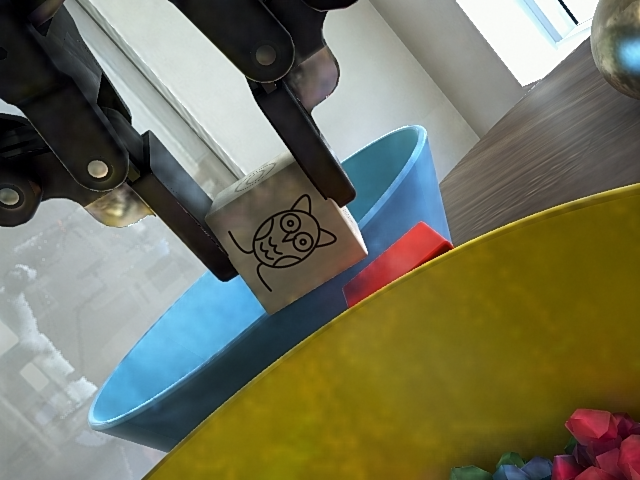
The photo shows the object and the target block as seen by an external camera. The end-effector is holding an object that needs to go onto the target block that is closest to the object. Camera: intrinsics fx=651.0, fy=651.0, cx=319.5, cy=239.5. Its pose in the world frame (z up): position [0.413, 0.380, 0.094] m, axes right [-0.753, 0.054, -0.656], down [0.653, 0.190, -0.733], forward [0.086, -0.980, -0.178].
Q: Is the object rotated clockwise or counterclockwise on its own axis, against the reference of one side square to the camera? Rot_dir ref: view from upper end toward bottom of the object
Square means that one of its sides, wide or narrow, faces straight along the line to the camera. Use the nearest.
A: clockwise

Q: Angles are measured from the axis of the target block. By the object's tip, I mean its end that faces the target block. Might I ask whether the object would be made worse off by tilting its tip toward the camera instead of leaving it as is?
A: No

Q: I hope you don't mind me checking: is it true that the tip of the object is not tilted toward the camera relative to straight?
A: Yes

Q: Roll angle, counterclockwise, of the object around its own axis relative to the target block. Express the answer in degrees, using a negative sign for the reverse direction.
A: -4

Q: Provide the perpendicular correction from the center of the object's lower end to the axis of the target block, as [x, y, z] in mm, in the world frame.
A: [-15.4, 14.6, 0.0]

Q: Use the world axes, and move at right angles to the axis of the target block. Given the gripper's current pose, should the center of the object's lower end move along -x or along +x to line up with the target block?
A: -x

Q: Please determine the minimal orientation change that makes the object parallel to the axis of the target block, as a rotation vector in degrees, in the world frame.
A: [4, 8, 0]

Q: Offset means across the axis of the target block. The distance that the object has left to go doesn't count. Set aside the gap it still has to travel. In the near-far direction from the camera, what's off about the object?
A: It's too far from the camera.

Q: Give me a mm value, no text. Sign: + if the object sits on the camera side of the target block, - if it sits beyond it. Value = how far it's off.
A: -15.8

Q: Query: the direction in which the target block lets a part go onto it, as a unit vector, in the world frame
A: [0.00, 0.00, -1.00]

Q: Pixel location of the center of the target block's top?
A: (388, 266)

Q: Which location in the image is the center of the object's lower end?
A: (316, 268)

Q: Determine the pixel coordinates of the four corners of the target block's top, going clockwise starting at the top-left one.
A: (340, 288), (421, 218), (447, 239), (350, 321)

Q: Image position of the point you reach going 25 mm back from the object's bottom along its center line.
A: (265, 192)

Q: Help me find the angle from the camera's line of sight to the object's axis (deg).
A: 73°

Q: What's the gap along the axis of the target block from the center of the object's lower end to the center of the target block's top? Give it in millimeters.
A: 8.4 mm

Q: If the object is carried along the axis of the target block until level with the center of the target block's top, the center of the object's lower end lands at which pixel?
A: (337, 290)

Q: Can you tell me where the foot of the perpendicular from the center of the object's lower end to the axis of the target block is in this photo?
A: (367, 241)
